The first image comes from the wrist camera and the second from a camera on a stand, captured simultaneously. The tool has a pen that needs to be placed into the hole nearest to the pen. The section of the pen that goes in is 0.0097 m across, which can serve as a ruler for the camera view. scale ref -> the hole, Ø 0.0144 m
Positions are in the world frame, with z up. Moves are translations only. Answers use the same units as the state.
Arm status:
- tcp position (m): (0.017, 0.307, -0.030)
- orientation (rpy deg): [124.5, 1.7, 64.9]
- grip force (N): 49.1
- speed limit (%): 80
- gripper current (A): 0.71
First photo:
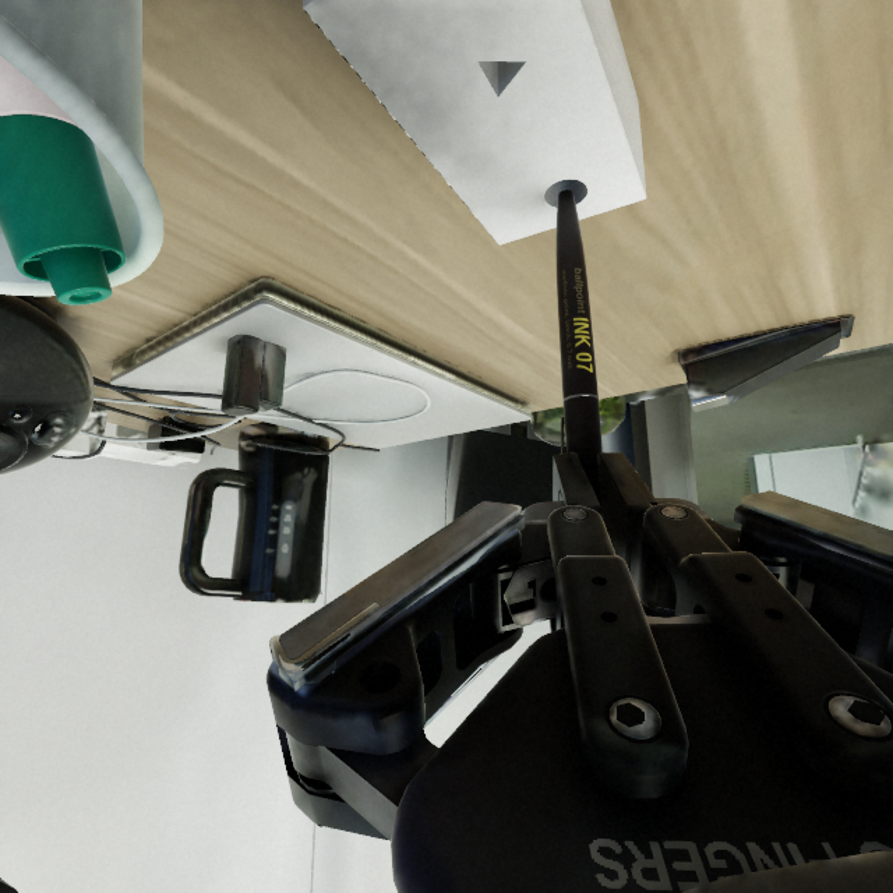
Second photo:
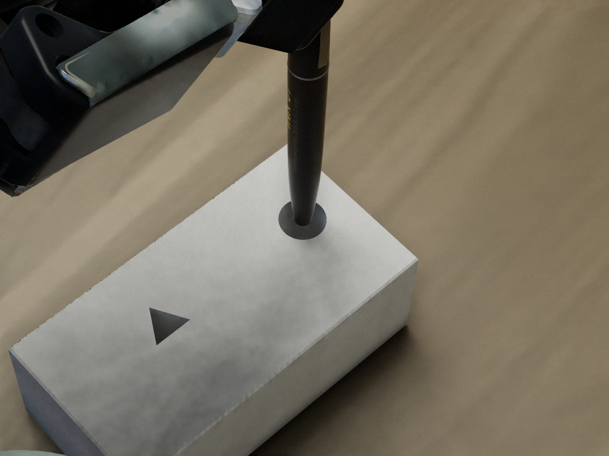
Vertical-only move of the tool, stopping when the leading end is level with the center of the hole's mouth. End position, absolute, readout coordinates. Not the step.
(0.017, 0.307, -0.030)
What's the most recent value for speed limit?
80%
